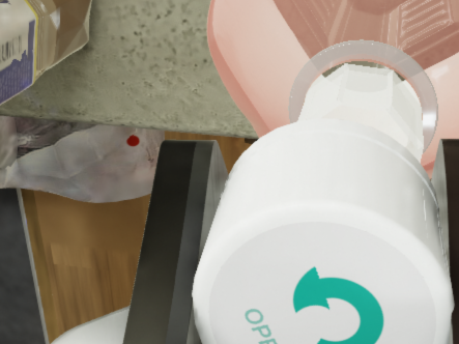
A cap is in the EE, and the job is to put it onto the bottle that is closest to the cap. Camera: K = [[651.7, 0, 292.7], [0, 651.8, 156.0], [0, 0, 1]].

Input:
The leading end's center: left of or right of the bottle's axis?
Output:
Left

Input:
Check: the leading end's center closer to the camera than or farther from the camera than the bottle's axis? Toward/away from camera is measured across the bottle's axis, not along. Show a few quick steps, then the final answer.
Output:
Leading end at (329, 219), bottle at (355, 160)
Gap along the axis ≈ 32.2 mm
Pushed straight on, it lands at (347, 128)
Its miss has a component of 30.4 px closer to the camera
Scale that way ≈ 4.73 px/mm
Offset = 30.4 / 4.73 = 6.4 mm
Final answer: Closer

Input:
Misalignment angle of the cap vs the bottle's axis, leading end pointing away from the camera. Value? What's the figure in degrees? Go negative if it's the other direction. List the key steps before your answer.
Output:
If it were straight, the cap would be seen about 33° from end-on
It's seen about 30° from end-on
Its rear end leans 33 - 30 = 3° closer to the camera, so its leading end points farther from the camera
Final answer: 3

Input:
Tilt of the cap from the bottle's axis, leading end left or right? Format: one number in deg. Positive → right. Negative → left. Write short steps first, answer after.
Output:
Leading end at (329, 219)
20 mm back along its center line: (321, 305)
If it were straight, that would be at (310, 309)
The difference has a component of 10.2 px right
At about 8.55 px/mm, that's 10.2 / 8.55 = 1.2 mm
Its rear end leans asin(1.2 / 20) = 3° that way, so its leading end points left
Final answer: -3

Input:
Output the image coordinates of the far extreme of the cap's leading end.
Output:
(314, 306)

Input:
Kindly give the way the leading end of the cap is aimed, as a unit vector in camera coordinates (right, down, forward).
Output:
[0.09, -0.42, 0.90]

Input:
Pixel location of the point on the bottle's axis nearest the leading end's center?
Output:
(340, 258)

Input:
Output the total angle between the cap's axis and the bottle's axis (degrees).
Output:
4
